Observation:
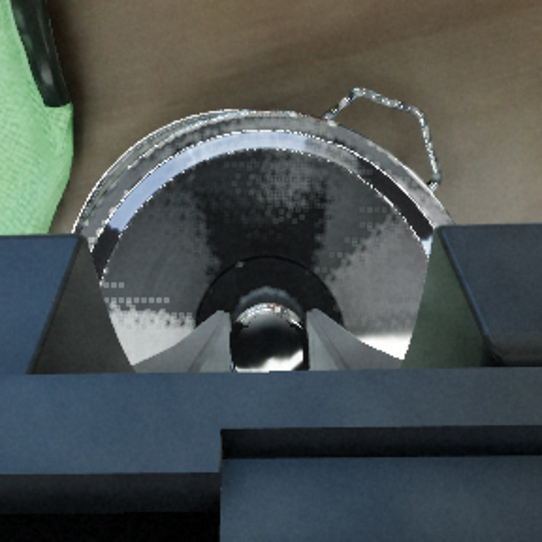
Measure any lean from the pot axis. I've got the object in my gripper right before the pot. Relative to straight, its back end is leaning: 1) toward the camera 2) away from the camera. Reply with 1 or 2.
1
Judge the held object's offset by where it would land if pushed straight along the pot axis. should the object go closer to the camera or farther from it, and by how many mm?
farther from the camera, 2 mm
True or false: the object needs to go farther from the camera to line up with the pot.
True
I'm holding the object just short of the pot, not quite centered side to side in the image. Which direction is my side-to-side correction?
Leftward.
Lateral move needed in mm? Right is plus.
-8 mm
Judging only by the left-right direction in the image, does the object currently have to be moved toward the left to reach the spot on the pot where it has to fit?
Yes
